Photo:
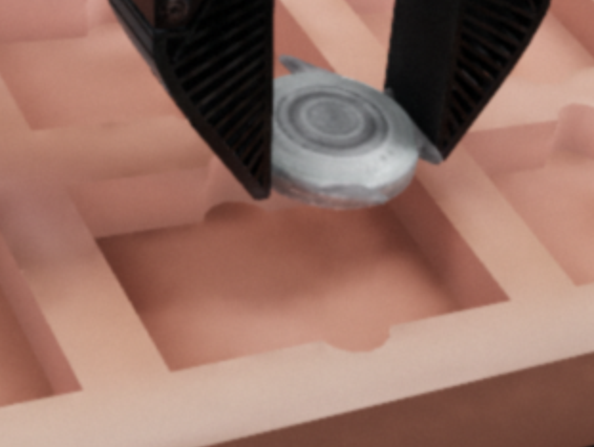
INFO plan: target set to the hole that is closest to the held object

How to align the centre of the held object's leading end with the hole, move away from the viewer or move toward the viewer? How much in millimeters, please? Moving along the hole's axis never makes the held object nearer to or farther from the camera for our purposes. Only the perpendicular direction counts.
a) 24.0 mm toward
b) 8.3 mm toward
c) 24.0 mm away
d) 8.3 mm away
a

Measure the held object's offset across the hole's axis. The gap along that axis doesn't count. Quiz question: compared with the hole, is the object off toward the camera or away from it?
Away from it

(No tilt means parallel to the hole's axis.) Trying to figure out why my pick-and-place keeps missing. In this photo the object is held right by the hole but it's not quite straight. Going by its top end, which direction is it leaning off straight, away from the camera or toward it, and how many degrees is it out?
Toward the camera, 4°

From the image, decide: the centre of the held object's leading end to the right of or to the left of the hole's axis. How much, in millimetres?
4.7 mm right
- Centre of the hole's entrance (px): (291, 246)
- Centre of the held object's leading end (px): (326, 153)
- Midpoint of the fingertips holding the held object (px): (328, 155)
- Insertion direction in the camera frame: [-0.25, 0.70, 0.67]
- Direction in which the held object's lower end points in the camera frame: [-0.26, 0.65, 0.72]
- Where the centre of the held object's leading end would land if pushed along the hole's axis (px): (321, 186)
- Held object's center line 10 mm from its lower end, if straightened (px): (332, 117)
